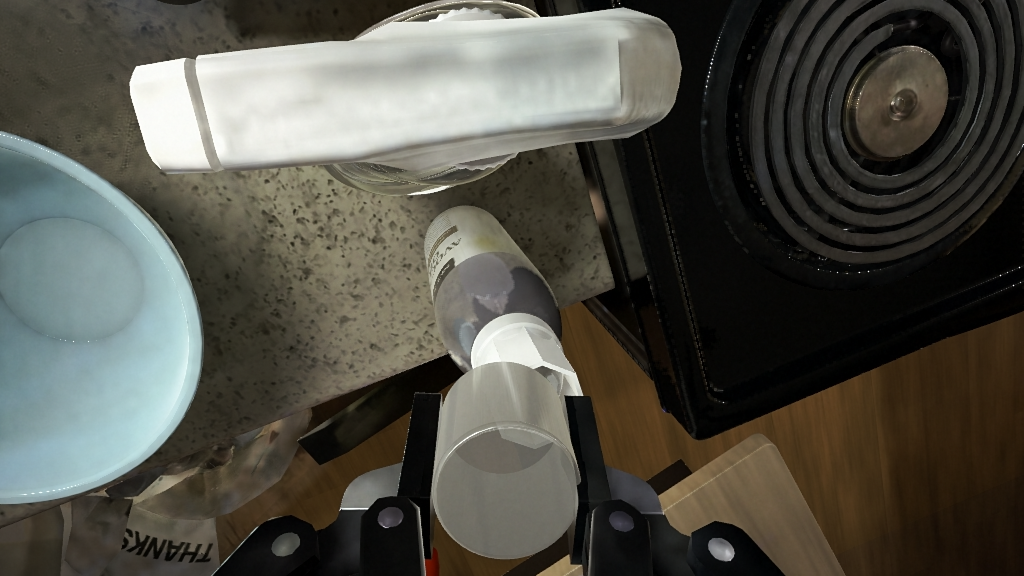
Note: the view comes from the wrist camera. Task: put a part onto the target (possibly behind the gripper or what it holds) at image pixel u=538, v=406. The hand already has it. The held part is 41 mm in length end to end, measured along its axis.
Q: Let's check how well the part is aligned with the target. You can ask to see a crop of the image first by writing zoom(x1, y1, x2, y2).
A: zoom(310, 226, 660, 576)
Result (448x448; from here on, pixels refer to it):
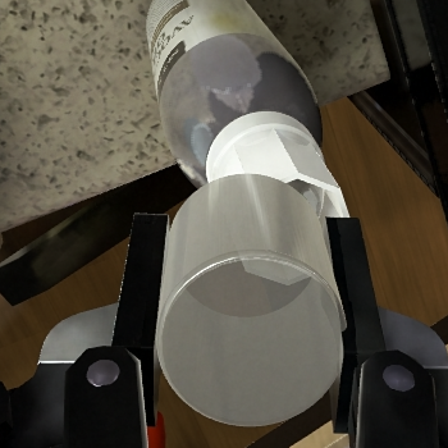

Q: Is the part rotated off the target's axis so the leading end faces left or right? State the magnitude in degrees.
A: Right, 5.1°

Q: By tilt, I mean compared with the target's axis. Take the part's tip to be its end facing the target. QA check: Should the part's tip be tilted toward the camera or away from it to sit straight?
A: The tip should be tilted 10.4° toward the camera.

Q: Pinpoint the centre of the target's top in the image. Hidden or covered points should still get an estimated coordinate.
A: (292, 230)

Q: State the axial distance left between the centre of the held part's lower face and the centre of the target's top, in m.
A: 0.0054 m

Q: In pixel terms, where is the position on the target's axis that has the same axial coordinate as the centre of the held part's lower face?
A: (298, 242)

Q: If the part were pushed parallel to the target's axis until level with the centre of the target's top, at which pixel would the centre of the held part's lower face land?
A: (242, 236)

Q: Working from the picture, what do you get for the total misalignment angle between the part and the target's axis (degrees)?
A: 11.5°
